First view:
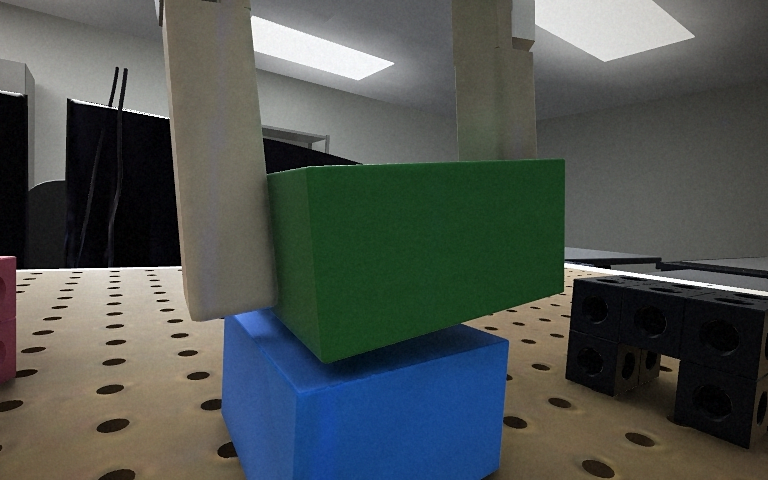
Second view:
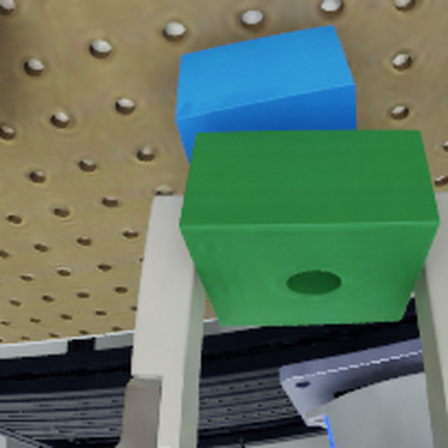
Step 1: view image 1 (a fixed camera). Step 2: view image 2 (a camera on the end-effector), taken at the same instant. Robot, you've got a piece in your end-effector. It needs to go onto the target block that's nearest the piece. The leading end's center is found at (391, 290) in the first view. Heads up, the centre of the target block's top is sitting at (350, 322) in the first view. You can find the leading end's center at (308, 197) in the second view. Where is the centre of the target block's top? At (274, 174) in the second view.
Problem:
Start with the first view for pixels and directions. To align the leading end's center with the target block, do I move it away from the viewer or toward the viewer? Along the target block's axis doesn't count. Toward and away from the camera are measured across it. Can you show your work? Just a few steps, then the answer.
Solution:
The first view: leading end at (391, 290), target block at (350, 322)
The second view: leading end at (308, 197), target block at (274, 174)
Let g be the gap along the axis, d the offset away from the first view's camera, and s the offset to the right in the first view
s ≈ 10.1 mm
In the first view it looks 8.5 mm out along the axis: 0.96 g + 0.26 d - 0.01 s = 8.5
In the second view it looks 8.7 mm out along the axis: 0.75 g - 0.56 d + 0.34 s = 8.7
Solving: g = 8.4 mm, d = 1.9 mm
Final answer: toward
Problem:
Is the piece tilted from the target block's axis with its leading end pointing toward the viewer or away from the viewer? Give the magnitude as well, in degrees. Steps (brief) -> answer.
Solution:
If it were straight, the piece would be seen about 79° from end-on
It's seen about 74° from end-on
Its rear end leans 79 - 74 = 5° toward the viewer, so its leading end points away from the viewer
Final answer: away, 5 degrees
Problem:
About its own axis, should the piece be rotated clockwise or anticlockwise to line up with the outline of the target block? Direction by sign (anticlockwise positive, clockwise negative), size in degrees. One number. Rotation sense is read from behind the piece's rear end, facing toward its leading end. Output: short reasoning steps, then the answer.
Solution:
Across its leading end, its midline runs from (273, 315) to (479, 271)
Matched to the target block, that would run from (278, 319) to (472, 270)
So it's rolled about 5° clockwise
Final answer: 5
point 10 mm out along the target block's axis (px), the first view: (352, 283)
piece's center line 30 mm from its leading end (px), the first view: (384, 174)
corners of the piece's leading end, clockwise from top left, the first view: (246, 288), (420, 257), (570, 292), (323, 365)
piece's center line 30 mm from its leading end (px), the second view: (310, 282)
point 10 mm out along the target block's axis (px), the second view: (277, 199)
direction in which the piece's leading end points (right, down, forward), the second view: [-0.05, -0.79, 0.61]
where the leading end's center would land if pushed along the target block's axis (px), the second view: (304, 177)
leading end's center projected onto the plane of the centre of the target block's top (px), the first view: (389, 322)
